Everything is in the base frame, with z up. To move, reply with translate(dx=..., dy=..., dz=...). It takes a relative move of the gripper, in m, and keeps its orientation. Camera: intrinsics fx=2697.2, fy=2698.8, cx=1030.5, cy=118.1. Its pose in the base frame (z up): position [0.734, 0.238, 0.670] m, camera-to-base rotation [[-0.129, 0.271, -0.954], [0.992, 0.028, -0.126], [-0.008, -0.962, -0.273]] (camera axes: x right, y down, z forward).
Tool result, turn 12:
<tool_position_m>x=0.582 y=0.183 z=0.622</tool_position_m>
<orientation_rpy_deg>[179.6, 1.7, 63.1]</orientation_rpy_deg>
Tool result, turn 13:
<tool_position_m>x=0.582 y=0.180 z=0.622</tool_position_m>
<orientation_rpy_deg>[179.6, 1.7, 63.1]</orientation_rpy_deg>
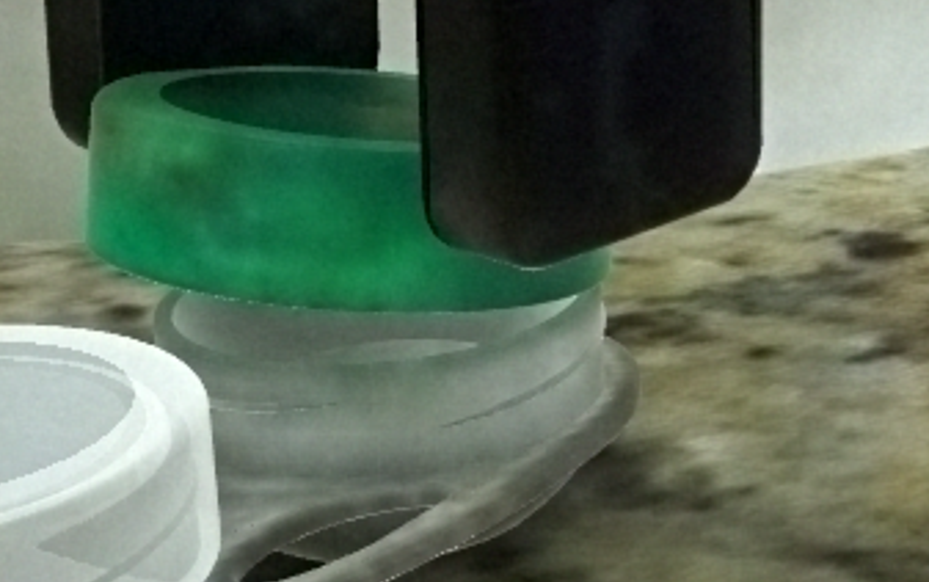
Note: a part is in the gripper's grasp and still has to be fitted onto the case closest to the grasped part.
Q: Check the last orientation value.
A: [179.6, 1.7, 63.1]

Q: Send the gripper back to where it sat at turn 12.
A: translate(dx=0.000, dy=0.003, dz=0.000)

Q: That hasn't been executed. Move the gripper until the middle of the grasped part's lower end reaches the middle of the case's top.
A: translate(dx=-0.002, dy=0.001, dz=-0.003)

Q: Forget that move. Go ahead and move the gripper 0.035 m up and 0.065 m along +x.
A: translate(dx=0.065, dy=0.000, dz=0.035)
